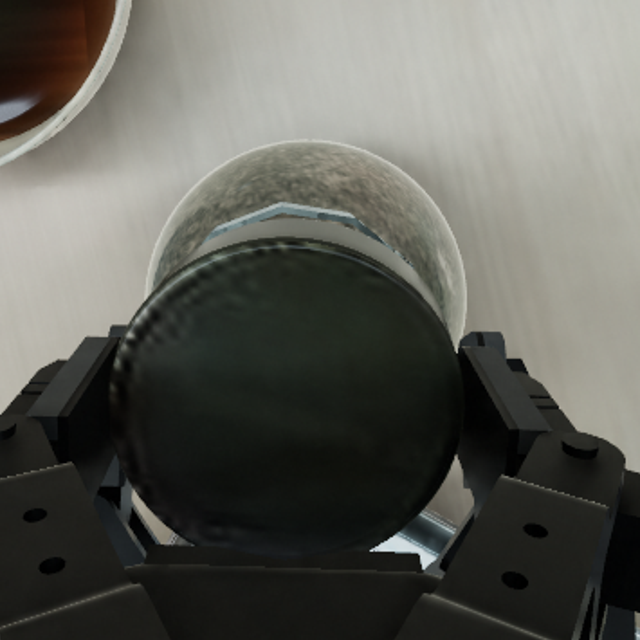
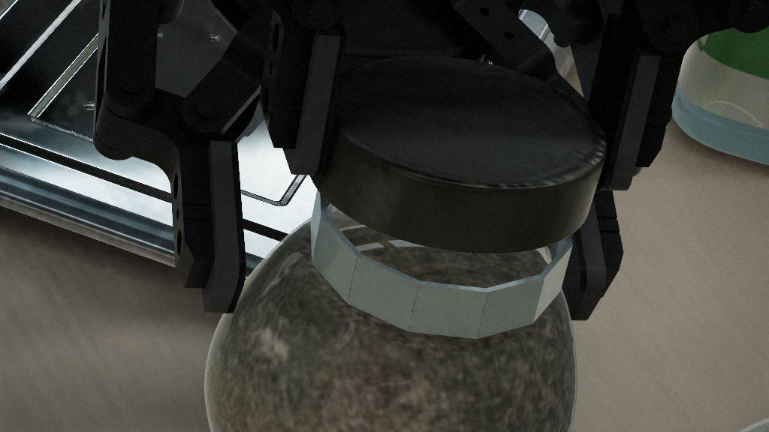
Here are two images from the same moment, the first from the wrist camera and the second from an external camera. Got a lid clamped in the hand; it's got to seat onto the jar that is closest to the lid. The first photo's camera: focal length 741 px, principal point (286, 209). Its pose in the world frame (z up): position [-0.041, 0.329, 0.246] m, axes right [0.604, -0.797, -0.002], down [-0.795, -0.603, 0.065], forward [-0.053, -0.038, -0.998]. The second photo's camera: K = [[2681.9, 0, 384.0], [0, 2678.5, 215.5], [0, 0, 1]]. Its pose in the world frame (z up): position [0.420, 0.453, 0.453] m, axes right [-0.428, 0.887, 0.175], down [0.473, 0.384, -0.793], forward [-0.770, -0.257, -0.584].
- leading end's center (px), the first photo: (292, 375)
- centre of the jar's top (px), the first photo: (295, 349)
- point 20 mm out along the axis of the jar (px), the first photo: (296, 376)
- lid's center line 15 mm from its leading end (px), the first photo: (292, 408)
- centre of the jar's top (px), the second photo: (446, 209)
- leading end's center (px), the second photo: (448, 182)
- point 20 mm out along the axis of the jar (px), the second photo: (462, 140)
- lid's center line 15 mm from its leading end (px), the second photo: (459, 126)
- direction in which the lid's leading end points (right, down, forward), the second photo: [-0.16, 0.87, 0.47]
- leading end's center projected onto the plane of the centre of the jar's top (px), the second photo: (444, 198)
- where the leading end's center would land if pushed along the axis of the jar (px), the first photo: (292, 368)
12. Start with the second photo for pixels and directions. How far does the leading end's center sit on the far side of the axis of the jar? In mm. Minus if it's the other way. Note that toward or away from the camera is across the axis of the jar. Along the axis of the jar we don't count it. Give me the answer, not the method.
4.2
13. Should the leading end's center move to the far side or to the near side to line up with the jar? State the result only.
near side
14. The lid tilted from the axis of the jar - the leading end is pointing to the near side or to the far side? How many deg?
near side, 7°
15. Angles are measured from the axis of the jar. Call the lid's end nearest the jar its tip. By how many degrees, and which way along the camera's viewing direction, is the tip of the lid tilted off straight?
7° toward the camera
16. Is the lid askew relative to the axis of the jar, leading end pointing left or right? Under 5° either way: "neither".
neither
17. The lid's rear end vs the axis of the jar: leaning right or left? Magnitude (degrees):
left, 2°
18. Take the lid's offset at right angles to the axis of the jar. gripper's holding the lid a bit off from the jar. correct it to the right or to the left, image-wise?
to the right
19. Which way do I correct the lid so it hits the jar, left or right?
right
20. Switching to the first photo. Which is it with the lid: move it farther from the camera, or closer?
Move it closer to the camera, 4.2 mm.
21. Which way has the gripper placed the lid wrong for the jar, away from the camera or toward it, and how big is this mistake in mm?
Away from the camera, 4.2 mm.
